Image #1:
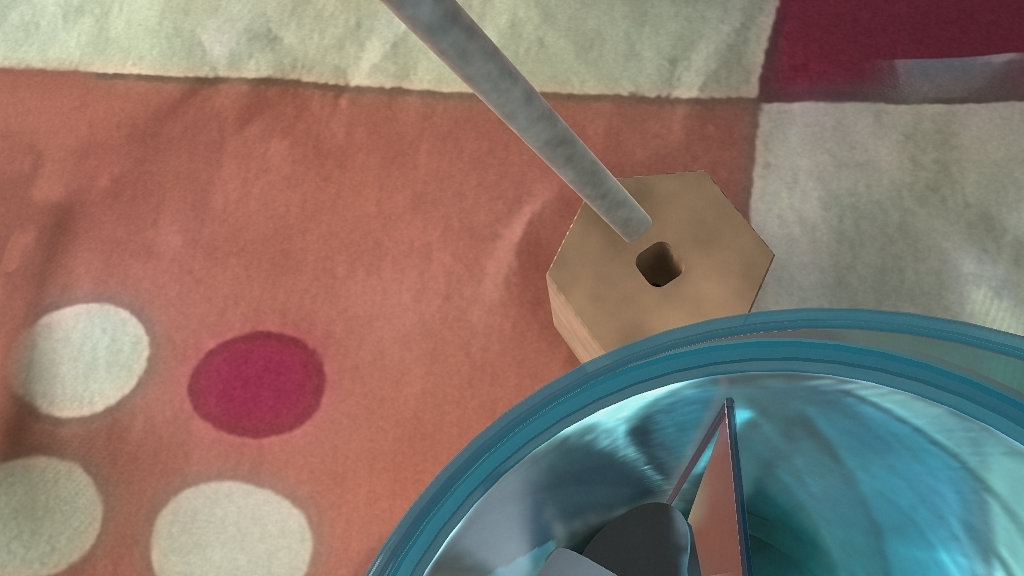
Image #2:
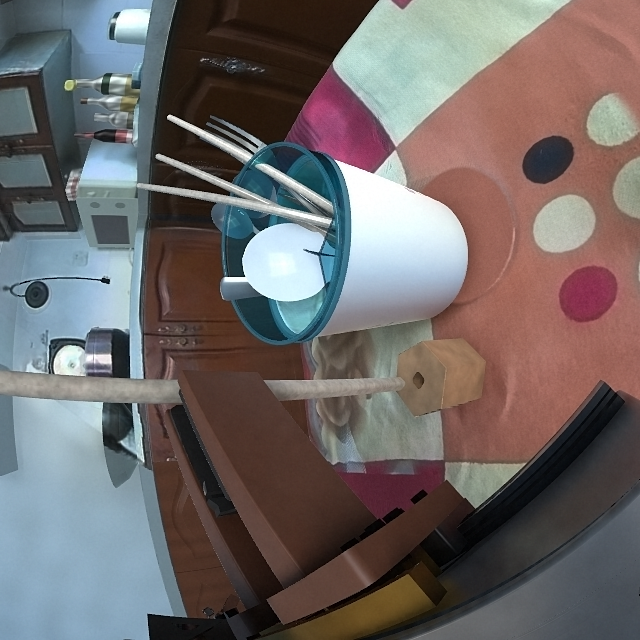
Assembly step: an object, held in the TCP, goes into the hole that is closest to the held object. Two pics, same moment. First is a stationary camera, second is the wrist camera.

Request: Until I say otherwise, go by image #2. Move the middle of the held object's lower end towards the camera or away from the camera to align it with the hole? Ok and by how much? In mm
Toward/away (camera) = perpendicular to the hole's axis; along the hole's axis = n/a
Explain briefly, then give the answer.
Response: Image #2: leading end at (400, 383), hole at (418, 380)
Image #1: leading end at (634, 225), hole at (659, 264)
Let g be the gap along the axis, d the offset away from image #2's camera, and s the offset downward in image #2
s ≈ 0.2 mm
In image #2 it looks 11.0 mm out along the axis: 0.72 g + 0.69 d = 11.0
In image #1 it looks -6.4 mm across the axis (right is positive): 0.99 d - 0.11 s = -6.4
Solving: g = 21.5 mm, d = -6.4 mm
Final answer: Away, 6.4 mm
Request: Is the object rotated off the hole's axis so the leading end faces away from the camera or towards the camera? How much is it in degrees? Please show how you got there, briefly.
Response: If it were straight, the object would be seen about 49° from end-on
It's seen about 28° from end-on
Its rear end leans 49 - 28 = 21° towards the camera, so its leading end points away from the camera
Final answer: Away, 21°
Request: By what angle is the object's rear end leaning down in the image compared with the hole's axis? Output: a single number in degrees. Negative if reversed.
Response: -2
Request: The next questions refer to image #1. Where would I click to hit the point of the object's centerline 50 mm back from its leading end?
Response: (530, 116)
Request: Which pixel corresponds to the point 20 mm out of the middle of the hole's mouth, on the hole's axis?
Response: (666, 231)
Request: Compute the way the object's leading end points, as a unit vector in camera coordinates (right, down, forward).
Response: [0.44, 0.29, 0.85]
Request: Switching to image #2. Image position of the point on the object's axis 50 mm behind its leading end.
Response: (348, 387)
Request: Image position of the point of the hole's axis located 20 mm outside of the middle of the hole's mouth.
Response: (394, 384)
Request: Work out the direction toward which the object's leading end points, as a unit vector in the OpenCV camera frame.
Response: [0.67, 0.12, 0.73]
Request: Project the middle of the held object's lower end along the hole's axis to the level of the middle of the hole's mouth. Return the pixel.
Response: (425, 379)
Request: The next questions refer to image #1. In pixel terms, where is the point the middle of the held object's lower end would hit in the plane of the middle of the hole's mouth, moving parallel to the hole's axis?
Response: (631, 261)
